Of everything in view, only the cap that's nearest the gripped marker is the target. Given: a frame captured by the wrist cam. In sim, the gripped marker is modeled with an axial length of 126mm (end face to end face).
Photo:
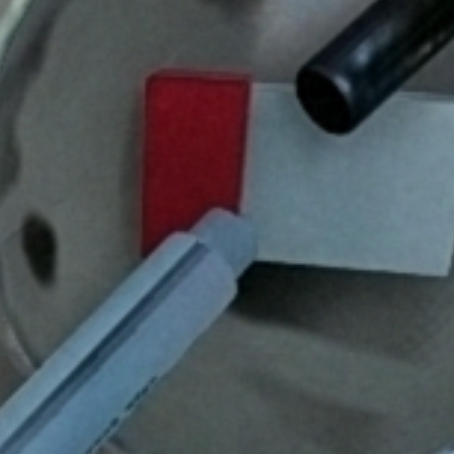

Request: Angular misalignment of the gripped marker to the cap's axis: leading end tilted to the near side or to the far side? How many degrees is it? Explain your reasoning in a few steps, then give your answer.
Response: If it were straight, the gripped marker would be seen about 69° from end-on
It's seen about 57° from end-on
Its back end leans 69 - 57 = 12° to the near side, so its leading end points to the far side
=> Far side, 12°
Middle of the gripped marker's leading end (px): x=249, y=216
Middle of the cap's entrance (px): x=322, y=103
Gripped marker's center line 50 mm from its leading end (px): x=55, y=424
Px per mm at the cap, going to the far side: 3.0
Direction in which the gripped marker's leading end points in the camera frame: [0.63, -0.71, 0.32]
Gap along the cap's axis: 25.0 mm
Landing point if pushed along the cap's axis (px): x=348, y=125
